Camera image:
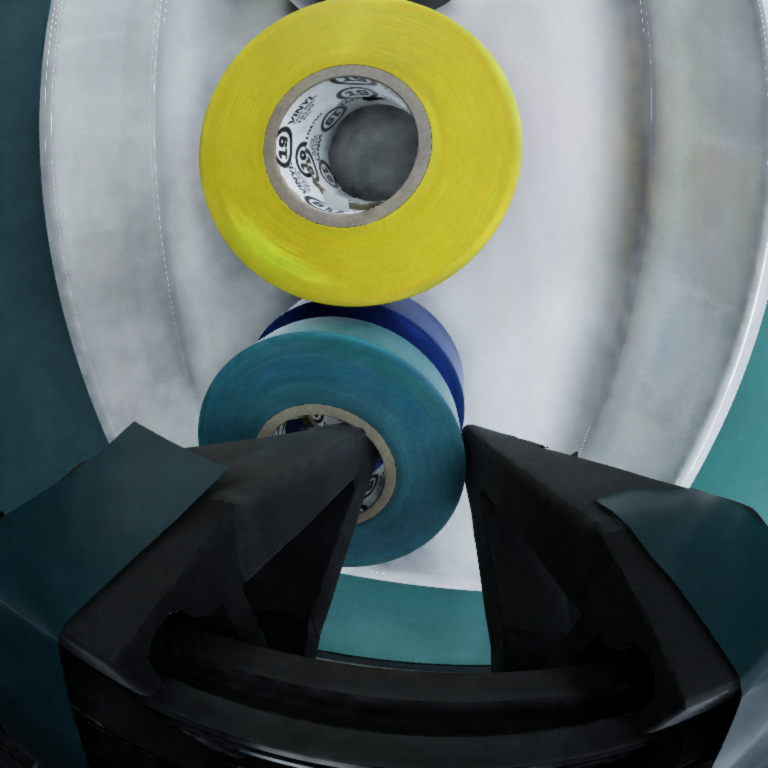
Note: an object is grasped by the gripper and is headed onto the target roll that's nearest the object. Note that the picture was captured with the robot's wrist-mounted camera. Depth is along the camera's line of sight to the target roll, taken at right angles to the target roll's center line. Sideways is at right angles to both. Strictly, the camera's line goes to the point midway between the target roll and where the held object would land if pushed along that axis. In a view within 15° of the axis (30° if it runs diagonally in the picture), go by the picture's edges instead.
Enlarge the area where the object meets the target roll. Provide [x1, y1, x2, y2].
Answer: [160, 180, 620, 640]
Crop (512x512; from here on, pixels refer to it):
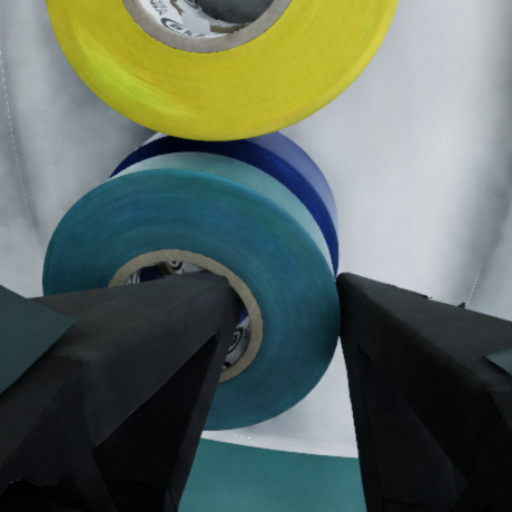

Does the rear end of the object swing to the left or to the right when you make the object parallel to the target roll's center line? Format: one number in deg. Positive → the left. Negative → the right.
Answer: +1

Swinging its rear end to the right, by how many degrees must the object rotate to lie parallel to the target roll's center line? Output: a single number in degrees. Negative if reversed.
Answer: -1

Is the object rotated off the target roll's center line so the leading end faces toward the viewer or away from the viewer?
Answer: away

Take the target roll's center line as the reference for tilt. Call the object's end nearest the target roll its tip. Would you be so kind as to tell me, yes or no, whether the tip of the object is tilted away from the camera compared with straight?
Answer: Yes

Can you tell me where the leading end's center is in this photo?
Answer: (196, 286)

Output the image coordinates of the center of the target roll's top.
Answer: (209, 256)

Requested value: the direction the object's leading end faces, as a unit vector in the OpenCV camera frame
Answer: [0.09, -0.35, 0.93]

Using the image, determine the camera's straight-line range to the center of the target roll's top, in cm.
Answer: 12.5 cm

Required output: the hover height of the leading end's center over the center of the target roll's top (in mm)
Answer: 15.0

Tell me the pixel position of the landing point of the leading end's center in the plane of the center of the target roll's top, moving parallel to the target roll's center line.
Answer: (210, 256)
